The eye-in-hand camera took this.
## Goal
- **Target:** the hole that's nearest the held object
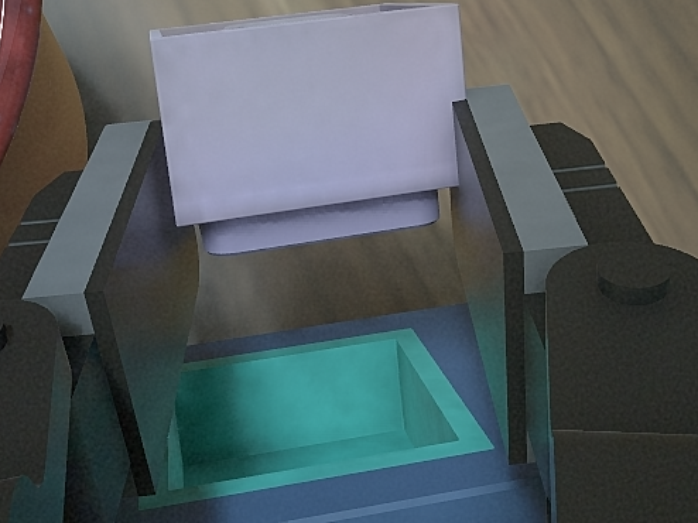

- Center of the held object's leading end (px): (309, 216)
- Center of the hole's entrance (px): (298, 403)
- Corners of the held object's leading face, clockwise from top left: (194, 209), (389, 181), (447, 224), (206, 260)
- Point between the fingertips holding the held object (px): (317, 206)
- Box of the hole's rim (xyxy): [167, 338, 460, 490]
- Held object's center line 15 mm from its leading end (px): (295, 93)
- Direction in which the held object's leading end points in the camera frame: [0.11, 0.97, 0.20]
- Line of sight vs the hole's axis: 65°
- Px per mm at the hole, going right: 7.9
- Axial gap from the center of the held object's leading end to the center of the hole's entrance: 24 mm
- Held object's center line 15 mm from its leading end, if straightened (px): (296, 93)
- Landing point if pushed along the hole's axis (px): (329, 399)
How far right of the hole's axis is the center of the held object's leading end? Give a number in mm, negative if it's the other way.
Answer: 4
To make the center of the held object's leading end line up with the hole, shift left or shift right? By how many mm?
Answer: 4 mm left
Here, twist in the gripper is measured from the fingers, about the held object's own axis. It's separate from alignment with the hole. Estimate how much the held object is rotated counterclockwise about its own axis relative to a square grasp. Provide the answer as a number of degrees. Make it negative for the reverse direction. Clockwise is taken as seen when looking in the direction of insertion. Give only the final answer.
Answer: 12
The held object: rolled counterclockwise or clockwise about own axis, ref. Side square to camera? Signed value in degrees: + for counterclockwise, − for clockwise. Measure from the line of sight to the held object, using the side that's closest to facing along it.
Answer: 8
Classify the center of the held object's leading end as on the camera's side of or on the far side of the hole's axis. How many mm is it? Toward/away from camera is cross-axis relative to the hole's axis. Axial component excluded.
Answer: 0 mm
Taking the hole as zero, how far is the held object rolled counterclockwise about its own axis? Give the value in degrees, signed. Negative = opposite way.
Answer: 2
